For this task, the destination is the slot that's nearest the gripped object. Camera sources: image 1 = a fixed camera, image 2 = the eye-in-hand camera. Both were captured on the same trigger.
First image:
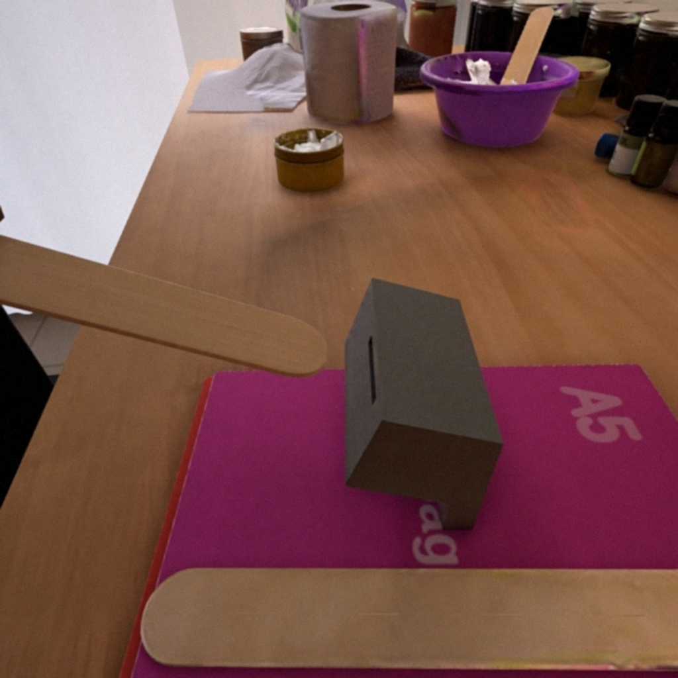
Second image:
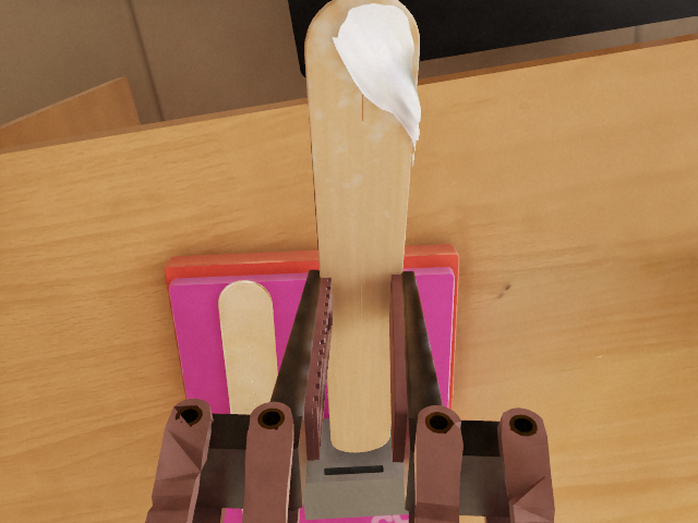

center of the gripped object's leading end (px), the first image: x=327, y=355
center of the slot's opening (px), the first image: x=371, y=368
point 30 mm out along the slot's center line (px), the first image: x=276, y=347
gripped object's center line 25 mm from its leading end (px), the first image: x=249, y=333
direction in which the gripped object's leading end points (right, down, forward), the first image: [0.93, 0.27, 0.24]
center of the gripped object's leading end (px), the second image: x=360, y=450
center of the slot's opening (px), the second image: x=353, y=470
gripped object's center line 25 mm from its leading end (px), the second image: x=360, y=423
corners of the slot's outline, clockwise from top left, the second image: x=323, y=468, x=383, y=465, x=383, y=472, x=323, y=475
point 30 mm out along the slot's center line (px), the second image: x=353, y=434
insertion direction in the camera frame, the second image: [0.01, 0.75, 0.67]
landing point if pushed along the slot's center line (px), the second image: x=360, y=466
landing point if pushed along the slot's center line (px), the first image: x=369, y=364

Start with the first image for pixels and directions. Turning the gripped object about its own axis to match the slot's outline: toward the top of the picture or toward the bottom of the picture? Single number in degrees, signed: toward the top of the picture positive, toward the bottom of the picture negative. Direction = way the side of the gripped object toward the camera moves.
-2

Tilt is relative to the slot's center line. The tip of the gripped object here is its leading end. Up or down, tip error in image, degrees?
Down 3°

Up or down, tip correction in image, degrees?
Up 3°

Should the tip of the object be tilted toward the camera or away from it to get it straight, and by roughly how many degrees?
Toward the camera, 3°

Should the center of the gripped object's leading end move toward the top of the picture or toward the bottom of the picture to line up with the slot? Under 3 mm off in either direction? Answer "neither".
neither

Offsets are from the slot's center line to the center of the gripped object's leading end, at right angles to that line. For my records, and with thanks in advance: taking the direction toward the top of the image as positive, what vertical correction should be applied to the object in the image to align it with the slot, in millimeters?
-1.0 mm

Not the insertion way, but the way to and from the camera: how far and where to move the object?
3.3 mm closer to the camera

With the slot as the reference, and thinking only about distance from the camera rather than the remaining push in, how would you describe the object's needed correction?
Closer to the camera

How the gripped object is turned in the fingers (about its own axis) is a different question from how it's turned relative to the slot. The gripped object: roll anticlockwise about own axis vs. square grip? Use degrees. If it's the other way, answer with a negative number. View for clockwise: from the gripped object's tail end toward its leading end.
8
